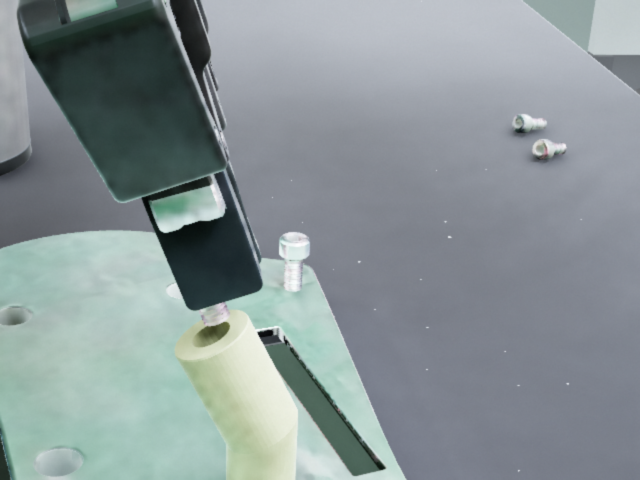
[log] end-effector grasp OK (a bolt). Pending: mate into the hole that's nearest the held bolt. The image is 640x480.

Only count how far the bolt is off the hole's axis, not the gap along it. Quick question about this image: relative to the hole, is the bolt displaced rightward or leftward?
It's displaced rightward.
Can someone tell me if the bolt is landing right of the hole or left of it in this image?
It's landing right of it.
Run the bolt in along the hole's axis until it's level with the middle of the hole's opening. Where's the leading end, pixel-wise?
(222, 327)
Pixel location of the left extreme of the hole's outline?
(192, 344)
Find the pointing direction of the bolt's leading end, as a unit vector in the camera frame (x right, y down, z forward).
[0.31, 0.86, 0.41]
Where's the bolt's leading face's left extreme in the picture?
(203, 324)
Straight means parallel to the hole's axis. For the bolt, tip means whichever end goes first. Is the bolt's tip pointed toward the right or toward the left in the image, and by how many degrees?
Toward the left, 5°
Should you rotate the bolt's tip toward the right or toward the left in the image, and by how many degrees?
Toward the right, 5°
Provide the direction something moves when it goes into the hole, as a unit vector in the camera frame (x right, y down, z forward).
[0.39, 0.82, 0.41]
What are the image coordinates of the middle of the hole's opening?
(210, 334)
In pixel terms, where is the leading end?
(216, 318)
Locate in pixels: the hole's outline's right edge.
(229, 323)
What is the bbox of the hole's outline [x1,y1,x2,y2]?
[191, 321, 230, 347]
